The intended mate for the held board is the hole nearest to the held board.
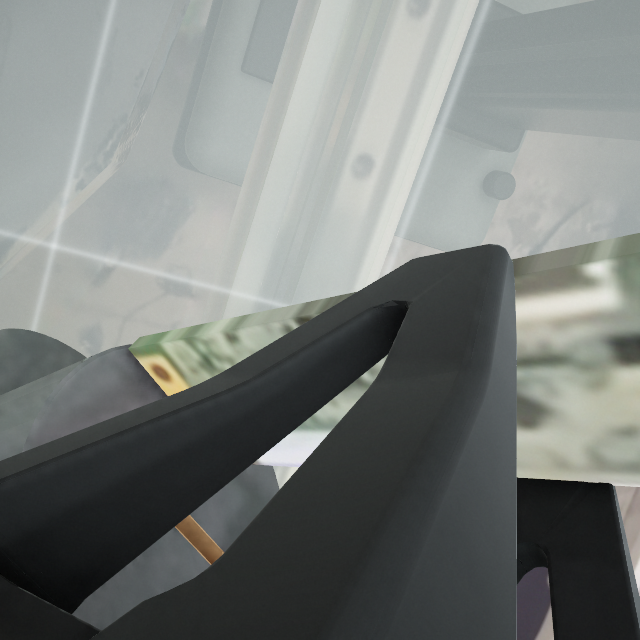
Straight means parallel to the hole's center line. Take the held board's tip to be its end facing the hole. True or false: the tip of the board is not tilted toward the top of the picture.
False

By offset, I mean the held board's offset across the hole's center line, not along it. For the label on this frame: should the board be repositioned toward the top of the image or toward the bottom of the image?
Bottom

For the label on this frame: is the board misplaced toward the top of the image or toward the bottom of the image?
Top

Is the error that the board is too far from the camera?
Yes

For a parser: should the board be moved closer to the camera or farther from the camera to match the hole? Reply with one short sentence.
It should be moved closer to the camera.

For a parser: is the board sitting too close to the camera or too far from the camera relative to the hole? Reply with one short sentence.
It is too far from the camera.

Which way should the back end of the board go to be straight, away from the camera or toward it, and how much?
Away from the camera, 16 degrees.

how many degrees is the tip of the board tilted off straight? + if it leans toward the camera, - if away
-16°

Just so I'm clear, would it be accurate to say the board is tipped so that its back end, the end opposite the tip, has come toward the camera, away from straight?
Yes
